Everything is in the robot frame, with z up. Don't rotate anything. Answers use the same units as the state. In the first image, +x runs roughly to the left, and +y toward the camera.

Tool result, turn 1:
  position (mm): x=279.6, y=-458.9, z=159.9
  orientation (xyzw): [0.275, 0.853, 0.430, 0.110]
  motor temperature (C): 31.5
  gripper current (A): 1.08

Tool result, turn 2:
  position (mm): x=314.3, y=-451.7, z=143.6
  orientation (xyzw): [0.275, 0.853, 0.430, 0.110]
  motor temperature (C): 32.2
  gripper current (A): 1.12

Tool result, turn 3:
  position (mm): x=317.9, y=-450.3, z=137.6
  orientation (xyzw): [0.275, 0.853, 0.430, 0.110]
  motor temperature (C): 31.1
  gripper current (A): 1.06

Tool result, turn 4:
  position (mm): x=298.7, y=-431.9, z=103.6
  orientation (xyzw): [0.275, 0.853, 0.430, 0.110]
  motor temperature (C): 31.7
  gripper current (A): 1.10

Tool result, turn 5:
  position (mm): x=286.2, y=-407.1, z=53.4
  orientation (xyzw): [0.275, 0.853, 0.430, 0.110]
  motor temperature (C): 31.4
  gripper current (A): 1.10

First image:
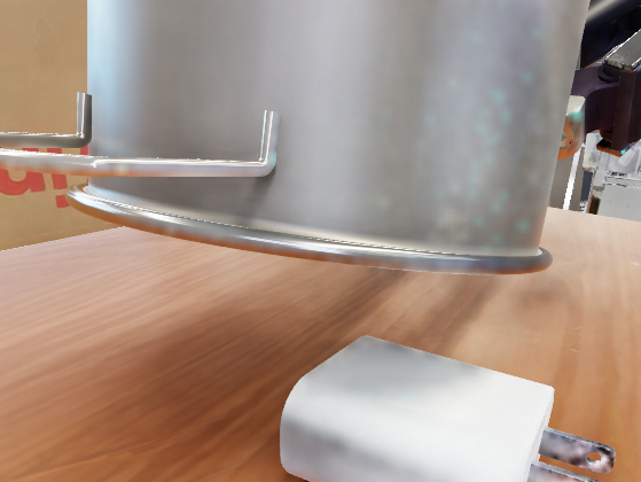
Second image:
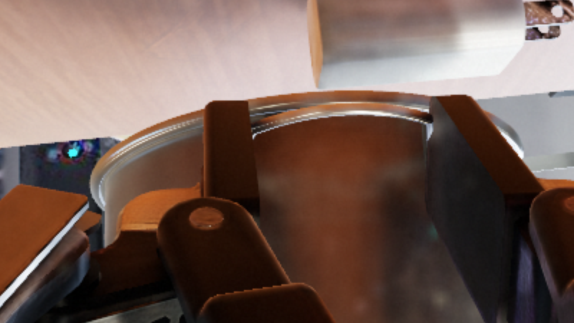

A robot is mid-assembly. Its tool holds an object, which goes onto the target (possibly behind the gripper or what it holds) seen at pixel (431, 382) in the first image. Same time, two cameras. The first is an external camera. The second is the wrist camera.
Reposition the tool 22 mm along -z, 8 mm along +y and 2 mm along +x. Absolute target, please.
x=288.2, y=-399.1, z=31.4
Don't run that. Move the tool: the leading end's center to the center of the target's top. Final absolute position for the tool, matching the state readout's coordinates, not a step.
x=264.9, y=-383.1, z=28.9
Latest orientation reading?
[0.275, 0.853, 0.430, 0.110]
